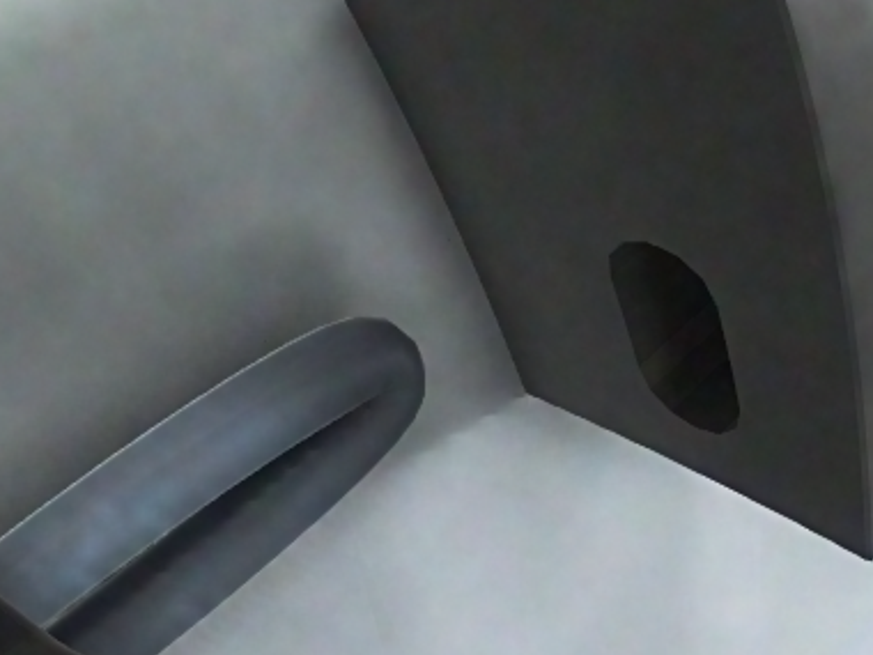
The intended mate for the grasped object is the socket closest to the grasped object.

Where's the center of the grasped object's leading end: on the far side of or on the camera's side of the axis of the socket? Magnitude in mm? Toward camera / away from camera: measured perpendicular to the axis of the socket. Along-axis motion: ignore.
8.3 mm to the far side

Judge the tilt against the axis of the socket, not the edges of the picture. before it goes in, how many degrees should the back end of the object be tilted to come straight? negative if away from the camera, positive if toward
-4°

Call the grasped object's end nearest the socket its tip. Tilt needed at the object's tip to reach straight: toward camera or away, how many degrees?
Toward, 4°
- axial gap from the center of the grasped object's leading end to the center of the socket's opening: 21.6 mm
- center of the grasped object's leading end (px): (410, 346)
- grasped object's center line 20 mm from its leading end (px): (268, 454)
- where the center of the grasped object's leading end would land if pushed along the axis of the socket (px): (544, 241)
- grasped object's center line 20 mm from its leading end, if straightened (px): (267, 458)
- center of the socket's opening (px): (675, 340)

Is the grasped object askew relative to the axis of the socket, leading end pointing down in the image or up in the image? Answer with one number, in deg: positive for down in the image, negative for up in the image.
0
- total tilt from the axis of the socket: 4 degrees
